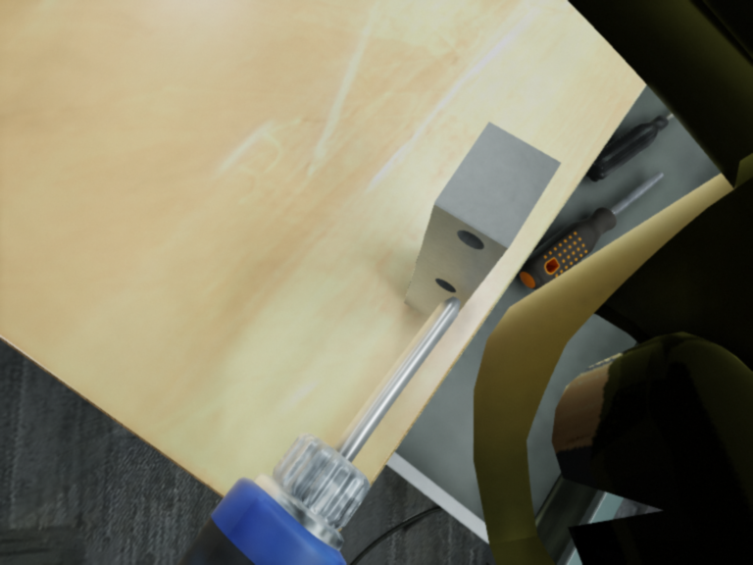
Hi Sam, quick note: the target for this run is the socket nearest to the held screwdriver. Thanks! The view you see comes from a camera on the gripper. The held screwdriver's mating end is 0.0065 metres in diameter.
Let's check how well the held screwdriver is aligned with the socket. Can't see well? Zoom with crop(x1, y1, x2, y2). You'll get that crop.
crop(400, 240, 550, 390)
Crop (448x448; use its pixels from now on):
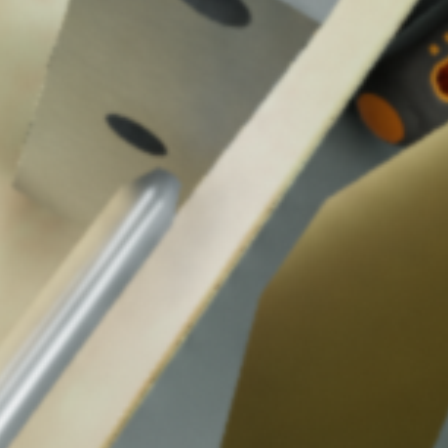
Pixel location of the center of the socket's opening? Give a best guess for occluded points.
[136, 135]
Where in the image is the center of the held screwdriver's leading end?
[168, 177]
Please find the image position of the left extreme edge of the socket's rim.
[105, 116]
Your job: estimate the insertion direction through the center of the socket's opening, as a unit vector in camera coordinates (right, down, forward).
[0.55, -0.80, 0.25]
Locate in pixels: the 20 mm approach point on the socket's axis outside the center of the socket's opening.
[35, 291]
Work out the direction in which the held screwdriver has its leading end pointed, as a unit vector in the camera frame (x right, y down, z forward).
[0.60, -0.73, 0.32]
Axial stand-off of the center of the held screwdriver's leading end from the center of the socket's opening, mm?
3.3 mm
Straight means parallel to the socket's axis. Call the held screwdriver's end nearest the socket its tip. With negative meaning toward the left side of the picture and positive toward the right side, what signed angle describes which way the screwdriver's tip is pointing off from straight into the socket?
+4°
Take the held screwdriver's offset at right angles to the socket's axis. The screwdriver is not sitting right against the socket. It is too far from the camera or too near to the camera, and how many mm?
Too near to the camera, by 3.8 mm.
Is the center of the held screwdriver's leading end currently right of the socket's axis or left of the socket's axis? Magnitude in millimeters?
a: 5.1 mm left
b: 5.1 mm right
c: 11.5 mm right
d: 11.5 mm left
b
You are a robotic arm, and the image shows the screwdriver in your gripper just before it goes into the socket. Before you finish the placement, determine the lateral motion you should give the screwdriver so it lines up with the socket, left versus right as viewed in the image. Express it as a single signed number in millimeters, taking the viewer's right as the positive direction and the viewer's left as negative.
-5.1 mm
